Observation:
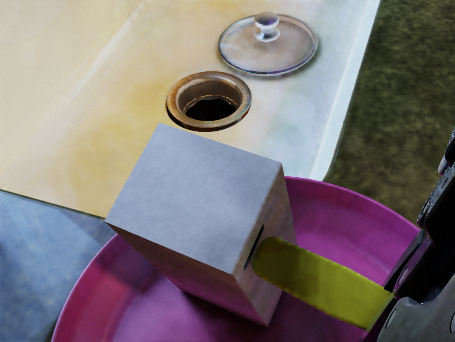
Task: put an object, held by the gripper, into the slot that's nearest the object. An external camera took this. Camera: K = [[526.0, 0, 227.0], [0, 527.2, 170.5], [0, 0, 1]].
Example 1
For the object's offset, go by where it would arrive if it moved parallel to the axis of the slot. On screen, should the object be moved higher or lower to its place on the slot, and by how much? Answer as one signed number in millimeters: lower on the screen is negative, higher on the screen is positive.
+1 mm

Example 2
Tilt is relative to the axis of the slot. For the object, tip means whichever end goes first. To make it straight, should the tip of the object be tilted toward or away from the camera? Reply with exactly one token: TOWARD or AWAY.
AWAY

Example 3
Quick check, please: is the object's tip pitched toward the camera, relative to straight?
Yes

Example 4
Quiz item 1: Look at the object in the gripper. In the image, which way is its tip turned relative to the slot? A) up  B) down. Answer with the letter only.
A

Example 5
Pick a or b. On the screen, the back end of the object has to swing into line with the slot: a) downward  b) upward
b

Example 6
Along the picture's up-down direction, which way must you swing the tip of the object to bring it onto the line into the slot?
Downward
